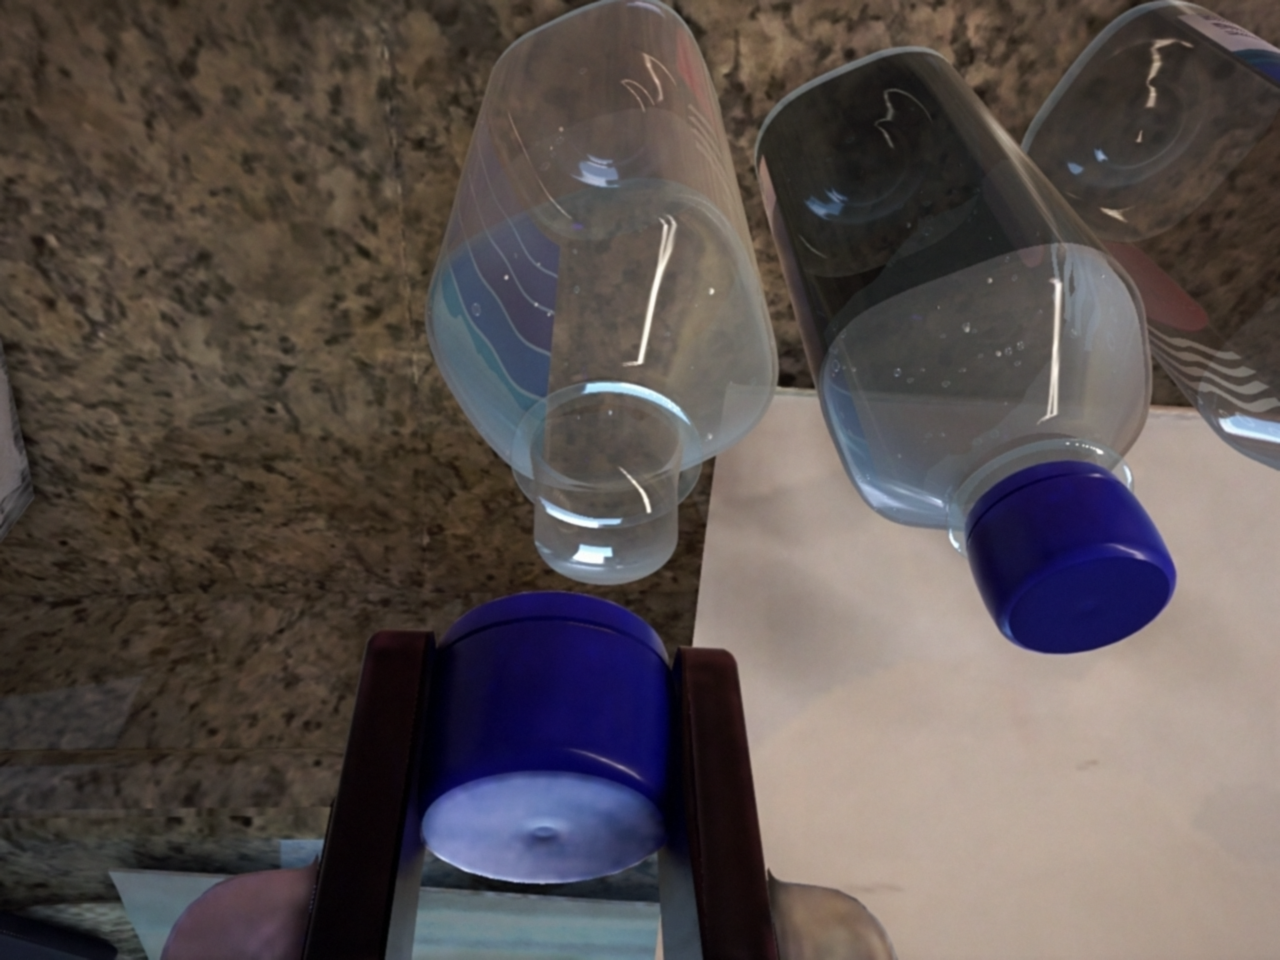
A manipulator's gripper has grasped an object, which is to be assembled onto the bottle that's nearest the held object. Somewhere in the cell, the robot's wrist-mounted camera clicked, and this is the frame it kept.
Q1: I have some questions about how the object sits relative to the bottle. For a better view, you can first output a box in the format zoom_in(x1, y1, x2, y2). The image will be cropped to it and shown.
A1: zoom_in(320, 150, 1100, 930)
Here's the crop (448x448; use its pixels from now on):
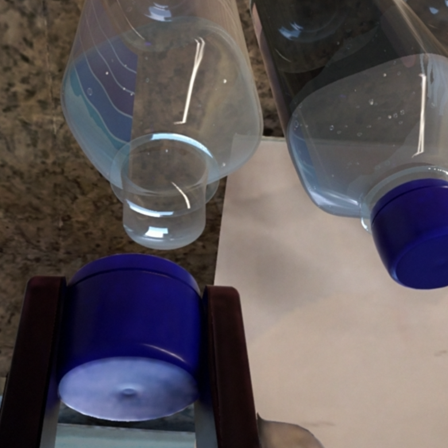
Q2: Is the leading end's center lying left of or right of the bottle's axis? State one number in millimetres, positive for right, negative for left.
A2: -6.8
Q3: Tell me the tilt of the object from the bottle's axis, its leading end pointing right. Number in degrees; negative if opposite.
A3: 0
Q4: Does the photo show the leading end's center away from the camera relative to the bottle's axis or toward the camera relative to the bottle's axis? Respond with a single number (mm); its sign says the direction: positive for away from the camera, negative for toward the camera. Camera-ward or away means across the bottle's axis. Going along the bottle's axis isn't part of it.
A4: -10.2
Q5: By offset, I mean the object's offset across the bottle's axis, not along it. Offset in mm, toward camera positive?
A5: 10.2 mm
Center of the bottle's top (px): (164, 223)
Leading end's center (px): (133, 293)
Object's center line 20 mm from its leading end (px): (129, 382)
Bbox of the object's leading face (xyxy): [66, 251, 199, 330]
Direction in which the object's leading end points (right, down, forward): [-0.03, -0.68, 0.73]
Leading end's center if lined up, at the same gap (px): (163, 320)
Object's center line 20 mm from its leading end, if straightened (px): (128, 382)
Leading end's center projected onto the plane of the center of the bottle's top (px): (139, 195)
